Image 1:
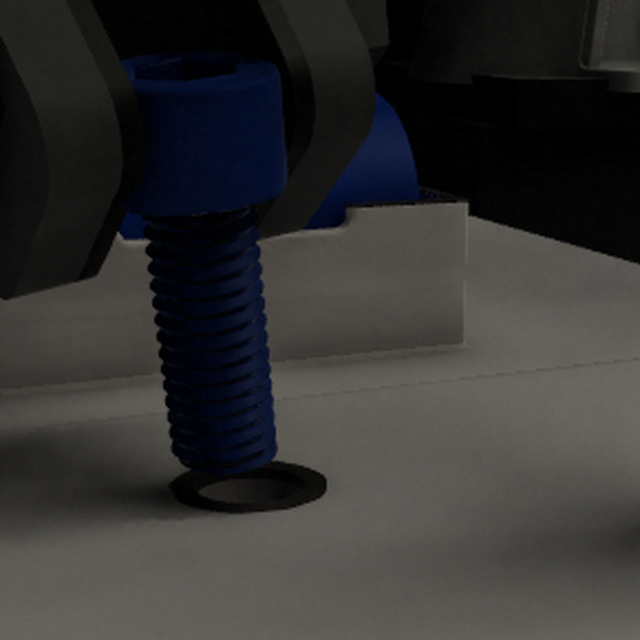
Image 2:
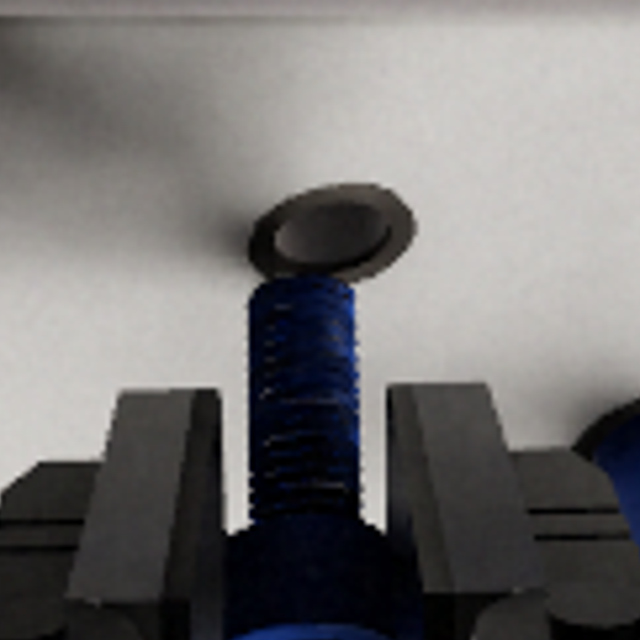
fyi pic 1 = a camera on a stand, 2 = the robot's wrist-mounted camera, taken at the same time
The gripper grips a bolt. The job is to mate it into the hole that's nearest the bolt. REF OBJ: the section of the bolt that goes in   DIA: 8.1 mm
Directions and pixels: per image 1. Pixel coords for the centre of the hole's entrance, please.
[249, 484]
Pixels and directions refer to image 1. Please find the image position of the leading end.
[225, 451]
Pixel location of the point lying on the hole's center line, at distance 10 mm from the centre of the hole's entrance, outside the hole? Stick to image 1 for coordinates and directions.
[245, 363]
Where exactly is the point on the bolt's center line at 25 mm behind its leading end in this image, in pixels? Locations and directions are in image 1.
[189, 121]
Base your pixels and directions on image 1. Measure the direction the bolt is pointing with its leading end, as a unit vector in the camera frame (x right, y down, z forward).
[0.02, 0.86, 0.52]
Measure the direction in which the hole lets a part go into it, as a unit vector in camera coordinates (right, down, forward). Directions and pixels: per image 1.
[-0.02, 0.93, 0.37]
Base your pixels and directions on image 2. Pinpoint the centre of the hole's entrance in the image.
[332, 238]
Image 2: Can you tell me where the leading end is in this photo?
[300, 296]
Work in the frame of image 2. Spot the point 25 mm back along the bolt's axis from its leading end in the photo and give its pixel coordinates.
[308, 611]
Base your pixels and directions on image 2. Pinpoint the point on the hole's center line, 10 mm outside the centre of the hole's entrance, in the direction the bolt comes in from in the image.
[354, 347]
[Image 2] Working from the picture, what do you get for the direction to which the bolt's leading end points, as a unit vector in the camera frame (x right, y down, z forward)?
[-0.02, -0.86, 0.51]
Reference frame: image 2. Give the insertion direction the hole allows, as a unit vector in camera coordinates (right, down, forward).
[-0.15, -0.79, 0.59]
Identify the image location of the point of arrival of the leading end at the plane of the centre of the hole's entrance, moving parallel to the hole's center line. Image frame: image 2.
[293, 256]
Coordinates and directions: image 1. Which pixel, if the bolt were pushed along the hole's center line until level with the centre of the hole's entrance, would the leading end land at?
[226, 497]
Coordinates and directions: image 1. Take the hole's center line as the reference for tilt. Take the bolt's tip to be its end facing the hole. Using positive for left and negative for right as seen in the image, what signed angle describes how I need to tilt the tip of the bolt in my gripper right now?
3°
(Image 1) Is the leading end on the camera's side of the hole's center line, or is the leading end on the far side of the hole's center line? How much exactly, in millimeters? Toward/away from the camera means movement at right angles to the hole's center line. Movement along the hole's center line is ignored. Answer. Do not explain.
camera's side, 2.8 mm
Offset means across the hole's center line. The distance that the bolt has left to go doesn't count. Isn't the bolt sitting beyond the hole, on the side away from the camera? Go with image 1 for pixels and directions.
No
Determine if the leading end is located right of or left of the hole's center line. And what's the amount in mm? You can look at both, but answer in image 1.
left, 1.8 mm
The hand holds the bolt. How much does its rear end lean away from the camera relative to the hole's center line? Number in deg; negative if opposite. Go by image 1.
-9
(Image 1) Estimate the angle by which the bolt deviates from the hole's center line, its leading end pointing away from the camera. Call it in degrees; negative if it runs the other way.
9
